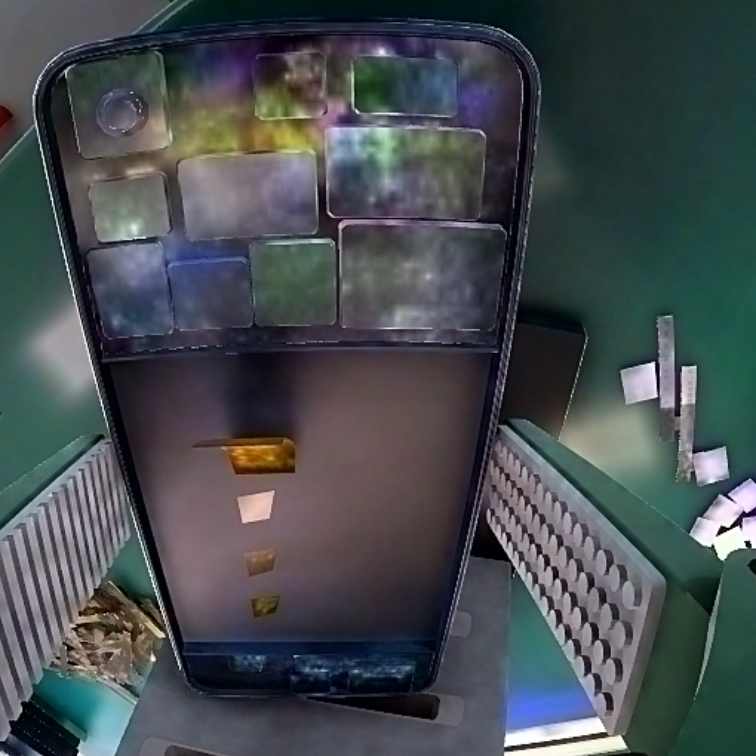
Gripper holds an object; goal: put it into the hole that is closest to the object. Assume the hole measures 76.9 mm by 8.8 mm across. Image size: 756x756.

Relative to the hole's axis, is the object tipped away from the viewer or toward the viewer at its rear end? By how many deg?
0 deg

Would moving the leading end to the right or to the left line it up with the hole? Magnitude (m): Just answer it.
0.002 m right

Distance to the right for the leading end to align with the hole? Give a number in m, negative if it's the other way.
0.002

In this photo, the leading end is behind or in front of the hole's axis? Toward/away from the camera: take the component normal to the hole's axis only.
In front

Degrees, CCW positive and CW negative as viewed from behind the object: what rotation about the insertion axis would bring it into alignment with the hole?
-12°

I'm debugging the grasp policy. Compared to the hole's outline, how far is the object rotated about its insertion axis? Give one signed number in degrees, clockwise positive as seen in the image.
-12°

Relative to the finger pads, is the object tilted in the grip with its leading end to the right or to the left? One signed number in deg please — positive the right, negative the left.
-1

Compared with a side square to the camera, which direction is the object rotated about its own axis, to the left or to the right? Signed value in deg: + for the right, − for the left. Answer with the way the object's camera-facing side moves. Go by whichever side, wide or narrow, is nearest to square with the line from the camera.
-2

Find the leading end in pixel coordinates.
[310, 689]

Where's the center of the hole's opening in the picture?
[316, 687]

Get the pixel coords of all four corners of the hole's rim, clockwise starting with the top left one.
[202, 654], [440, 696], [437, 720], [194, 676]

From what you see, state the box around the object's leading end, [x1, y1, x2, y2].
[201, 677, 419, 698]

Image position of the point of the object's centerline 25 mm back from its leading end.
[309, 642]

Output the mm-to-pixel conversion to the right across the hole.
3.2

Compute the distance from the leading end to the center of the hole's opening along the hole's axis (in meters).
0.002

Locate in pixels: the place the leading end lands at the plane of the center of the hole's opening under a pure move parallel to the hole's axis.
[310, 692]

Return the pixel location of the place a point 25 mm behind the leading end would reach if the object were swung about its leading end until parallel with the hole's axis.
[309, 642]
